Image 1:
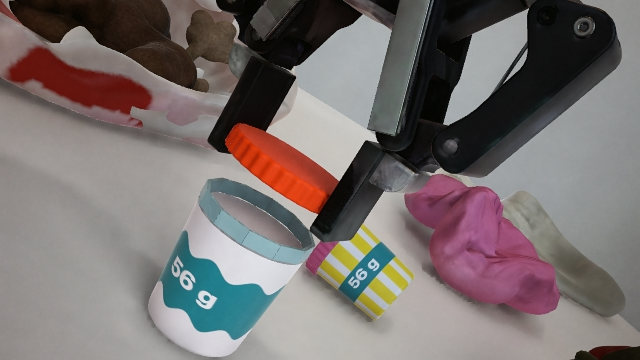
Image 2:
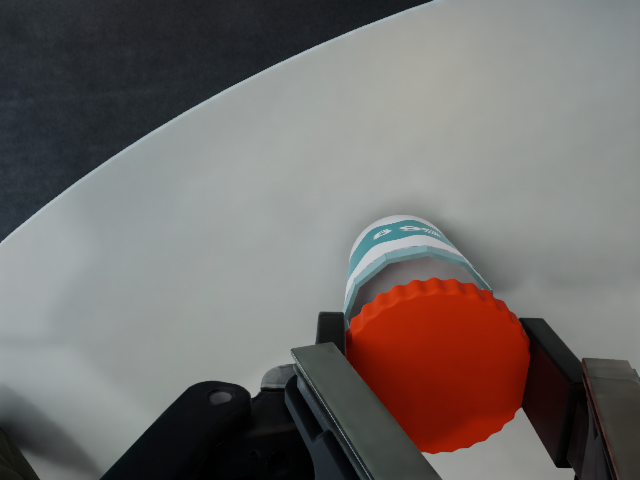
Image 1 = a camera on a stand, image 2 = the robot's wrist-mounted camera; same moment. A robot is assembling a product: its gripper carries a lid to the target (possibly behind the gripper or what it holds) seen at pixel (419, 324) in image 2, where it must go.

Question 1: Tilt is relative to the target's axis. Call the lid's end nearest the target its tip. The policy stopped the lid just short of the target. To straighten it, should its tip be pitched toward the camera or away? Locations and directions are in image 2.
Its tip should be pitched away from the camera.
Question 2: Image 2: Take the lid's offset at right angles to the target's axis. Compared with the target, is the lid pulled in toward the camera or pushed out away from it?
Pushed out
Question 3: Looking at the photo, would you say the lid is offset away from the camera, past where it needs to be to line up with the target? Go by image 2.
Yes
